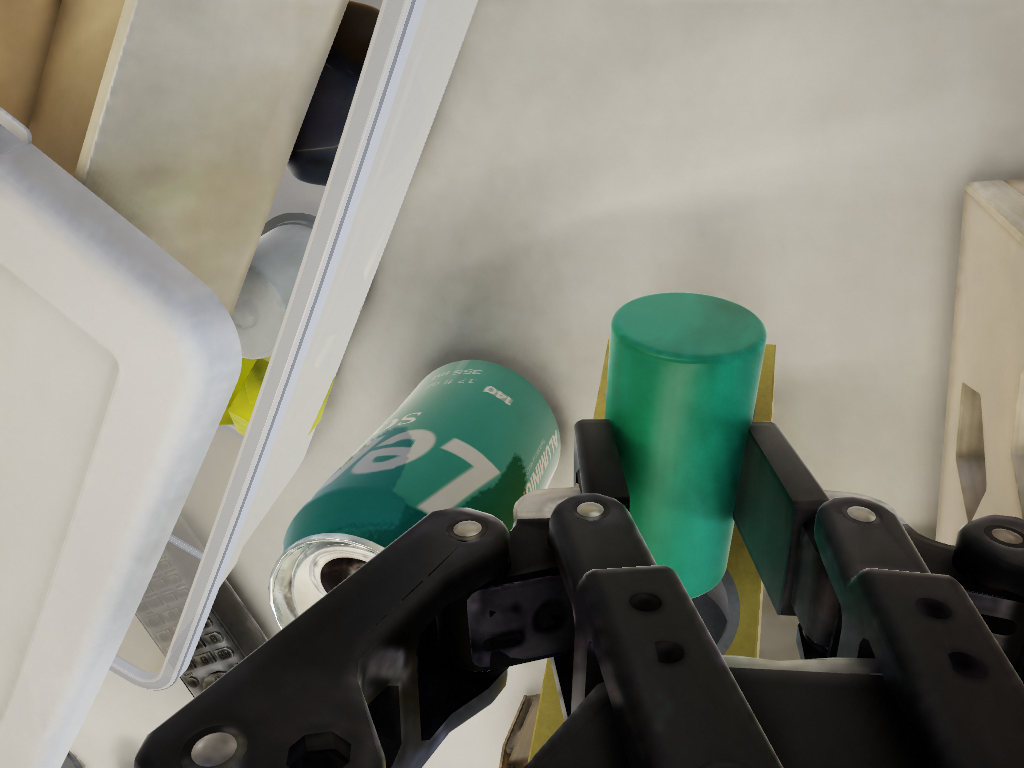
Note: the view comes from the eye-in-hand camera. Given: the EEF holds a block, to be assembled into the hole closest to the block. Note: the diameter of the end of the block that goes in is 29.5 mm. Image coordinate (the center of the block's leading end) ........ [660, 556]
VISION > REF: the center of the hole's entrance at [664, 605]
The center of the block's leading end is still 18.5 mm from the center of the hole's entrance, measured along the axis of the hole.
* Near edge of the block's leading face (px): [681, 603]
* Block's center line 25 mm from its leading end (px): [670, 467]
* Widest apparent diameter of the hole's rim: 126 px
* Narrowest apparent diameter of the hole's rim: 121 px
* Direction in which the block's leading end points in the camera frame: [0.01, 0.86, 0.51]
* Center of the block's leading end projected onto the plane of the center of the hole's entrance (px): [667, 584]
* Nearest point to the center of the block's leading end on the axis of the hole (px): [657, 578]
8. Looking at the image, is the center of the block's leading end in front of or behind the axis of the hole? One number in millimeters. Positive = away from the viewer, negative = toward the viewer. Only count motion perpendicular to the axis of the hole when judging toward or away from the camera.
5.0
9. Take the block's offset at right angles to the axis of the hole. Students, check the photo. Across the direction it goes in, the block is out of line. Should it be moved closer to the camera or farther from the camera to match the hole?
Closer
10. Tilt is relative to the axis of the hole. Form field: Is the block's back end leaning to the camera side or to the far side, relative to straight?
The back end leans 24° to the far side.
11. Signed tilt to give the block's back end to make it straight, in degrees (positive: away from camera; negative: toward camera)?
-24°
